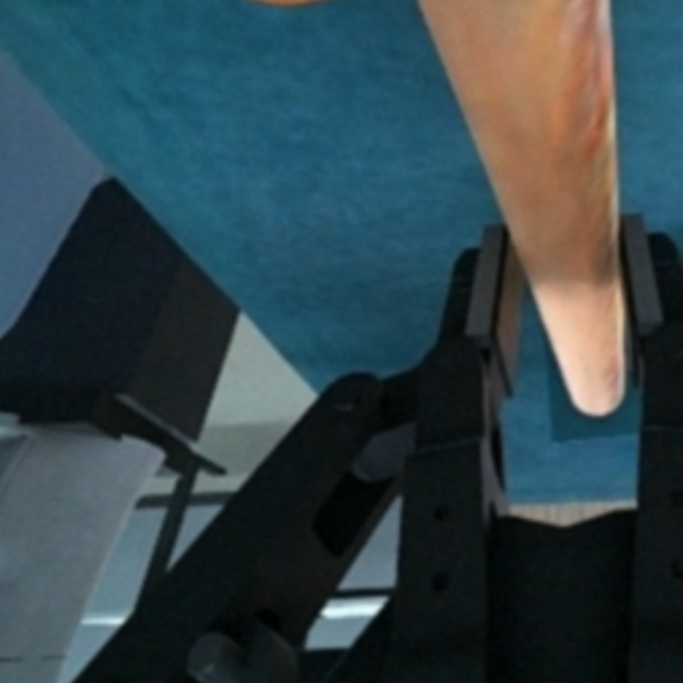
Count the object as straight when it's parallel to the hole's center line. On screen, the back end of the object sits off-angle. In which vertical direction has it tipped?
Up

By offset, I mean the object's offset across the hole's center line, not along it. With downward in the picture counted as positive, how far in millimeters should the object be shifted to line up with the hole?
-3 mm

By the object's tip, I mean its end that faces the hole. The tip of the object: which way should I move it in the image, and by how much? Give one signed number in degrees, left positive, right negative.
2°

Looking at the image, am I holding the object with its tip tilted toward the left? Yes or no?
No
